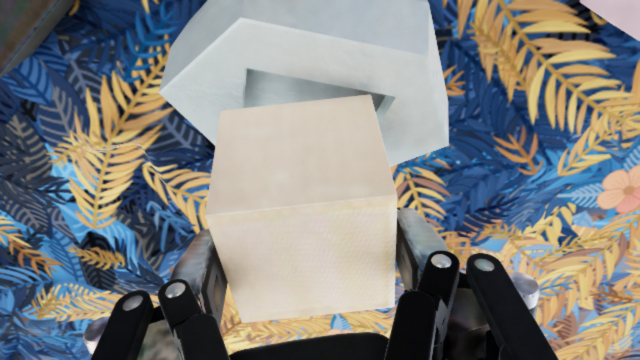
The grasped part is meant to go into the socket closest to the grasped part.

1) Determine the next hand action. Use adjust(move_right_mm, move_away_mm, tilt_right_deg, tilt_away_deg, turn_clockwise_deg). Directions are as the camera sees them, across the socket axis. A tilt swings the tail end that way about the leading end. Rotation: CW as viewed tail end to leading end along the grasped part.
adjust(0.2, 0.1, -7, 25, 16)
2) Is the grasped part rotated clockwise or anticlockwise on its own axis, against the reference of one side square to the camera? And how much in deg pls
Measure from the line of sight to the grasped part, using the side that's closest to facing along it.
Anticlockwise, 3.4 deg
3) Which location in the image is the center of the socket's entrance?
[309, 121]
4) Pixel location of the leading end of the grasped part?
[303, 160]
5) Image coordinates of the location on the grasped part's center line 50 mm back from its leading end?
[309, 249]
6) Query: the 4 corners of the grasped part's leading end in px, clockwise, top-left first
[220, 109], [370, 93], [373, 202], [248, 215]
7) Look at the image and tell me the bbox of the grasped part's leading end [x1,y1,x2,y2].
[220, 93, 373, 215]
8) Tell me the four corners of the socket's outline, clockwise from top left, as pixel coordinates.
[244, 67], [396, 96], [357, 161], [238, 140]
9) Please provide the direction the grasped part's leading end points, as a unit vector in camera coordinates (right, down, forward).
[-0.06, -0.66, 0.74]
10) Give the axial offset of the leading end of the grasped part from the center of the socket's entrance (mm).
20 mm
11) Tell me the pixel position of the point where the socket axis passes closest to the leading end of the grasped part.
[304, 160]
